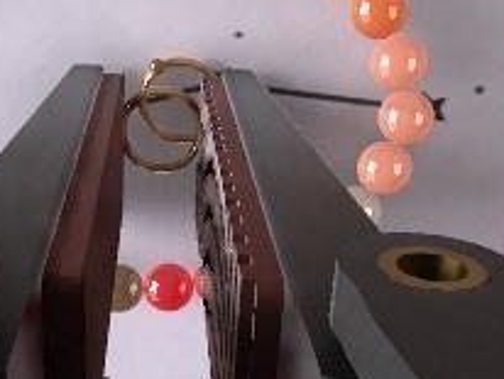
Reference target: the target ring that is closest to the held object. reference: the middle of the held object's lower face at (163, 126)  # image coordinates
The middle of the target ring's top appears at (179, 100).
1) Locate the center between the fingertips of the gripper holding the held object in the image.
(160, 149)
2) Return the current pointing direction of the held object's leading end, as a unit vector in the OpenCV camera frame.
[-0.02, -0.40, 0.92]
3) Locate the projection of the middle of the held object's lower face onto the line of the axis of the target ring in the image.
(178, 102)
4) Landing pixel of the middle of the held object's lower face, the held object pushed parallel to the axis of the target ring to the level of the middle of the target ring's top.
(164, 124)
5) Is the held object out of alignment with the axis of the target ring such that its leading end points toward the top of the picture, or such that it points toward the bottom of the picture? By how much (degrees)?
Unclear from this view: probably between 10° up and 19° down. A closer look or another angle would help.
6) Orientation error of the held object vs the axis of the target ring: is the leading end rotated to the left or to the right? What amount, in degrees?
Unclear from this view: somewhere between 8° left and 22° right. I'd look again from closer, or from another side.
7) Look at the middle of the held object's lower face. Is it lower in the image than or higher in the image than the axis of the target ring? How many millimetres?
Lower, 3.6 mm
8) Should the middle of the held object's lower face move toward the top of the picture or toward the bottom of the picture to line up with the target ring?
Up
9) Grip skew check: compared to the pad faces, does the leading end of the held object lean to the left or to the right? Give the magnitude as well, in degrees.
Unclear from this view: probably between 28° left and 6° right. I'd look again from closer, or from another side.
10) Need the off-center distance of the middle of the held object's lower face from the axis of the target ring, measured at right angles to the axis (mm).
4.2 mm
